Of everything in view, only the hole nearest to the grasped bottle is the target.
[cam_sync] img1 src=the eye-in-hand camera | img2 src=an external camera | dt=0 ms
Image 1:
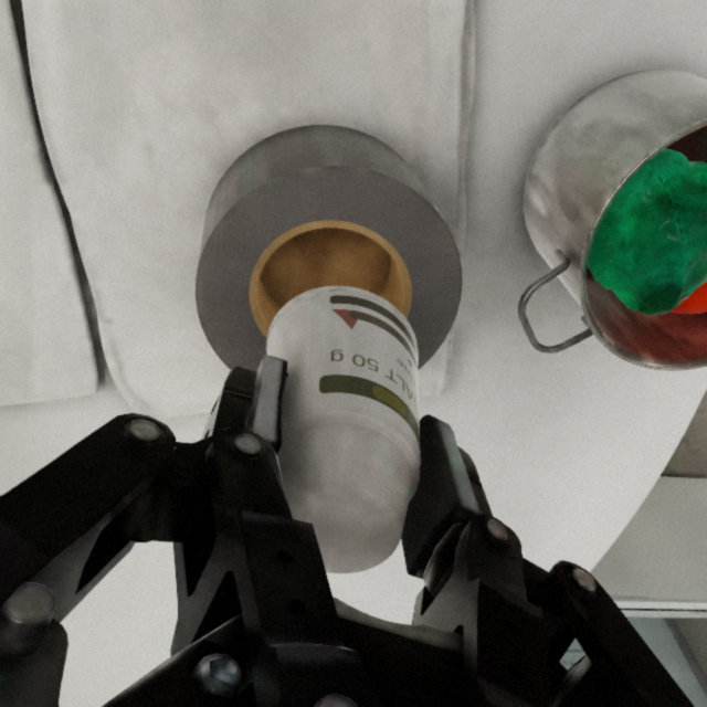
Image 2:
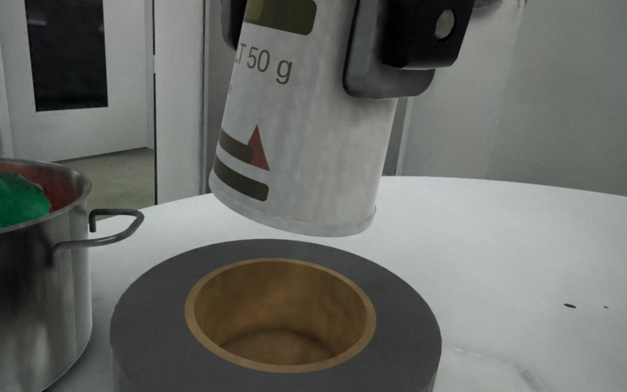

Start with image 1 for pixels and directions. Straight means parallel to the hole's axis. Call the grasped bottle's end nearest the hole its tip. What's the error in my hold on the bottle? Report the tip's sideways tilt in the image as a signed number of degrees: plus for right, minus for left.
8°

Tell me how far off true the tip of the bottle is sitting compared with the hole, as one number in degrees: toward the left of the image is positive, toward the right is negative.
-8°

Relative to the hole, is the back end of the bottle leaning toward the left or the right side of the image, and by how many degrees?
Toward the left side, 8 degrees

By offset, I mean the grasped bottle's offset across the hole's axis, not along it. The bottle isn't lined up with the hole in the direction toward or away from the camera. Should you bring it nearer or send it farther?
Nearer

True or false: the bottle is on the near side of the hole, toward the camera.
False
